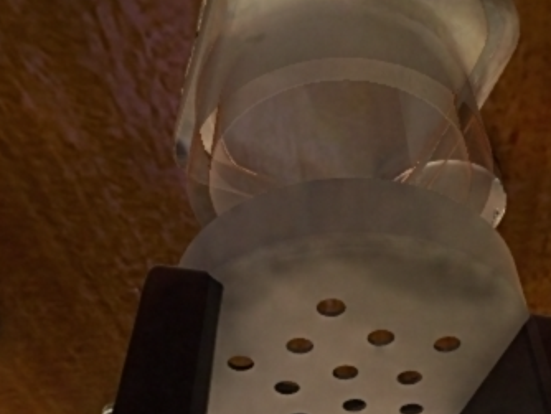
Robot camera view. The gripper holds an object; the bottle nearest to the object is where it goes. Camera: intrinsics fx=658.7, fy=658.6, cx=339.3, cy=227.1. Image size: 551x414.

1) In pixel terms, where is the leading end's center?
[345, 304]

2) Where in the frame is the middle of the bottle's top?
[340, 191]

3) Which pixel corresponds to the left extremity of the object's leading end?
[177, 312]

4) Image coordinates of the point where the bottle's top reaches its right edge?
[494, 182]

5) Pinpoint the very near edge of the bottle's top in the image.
[332, 55]

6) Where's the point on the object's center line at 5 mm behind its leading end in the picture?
[347, 339]

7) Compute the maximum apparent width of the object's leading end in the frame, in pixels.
343 px

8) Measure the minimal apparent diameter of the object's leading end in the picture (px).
215 px

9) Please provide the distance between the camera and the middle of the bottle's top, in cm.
8.1 cm

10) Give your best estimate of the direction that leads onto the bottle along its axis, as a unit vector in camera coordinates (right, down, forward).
[-0.04, -0.71, 0.70]

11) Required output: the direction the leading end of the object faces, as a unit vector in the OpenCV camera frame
[-0.03, -0.71, 0.70]

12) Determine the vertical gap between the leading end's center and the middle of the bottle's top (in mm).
11 mm

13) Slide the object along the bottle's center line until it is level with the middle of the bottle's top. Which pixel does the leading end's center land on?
[341, 235]

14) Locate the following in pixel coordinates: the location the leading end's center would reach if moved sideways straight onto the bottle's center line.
[345, 260]

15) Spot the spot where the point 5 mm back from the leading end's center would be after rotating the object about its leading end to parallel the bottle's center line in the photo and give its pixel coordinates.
[347, 338]

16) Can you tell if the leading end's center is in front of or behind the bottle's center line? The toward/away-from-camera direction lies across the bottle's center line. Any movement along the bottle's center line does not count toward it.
behind

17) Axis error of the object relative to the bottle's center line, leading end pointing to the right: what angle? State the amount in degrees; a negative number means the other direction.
1
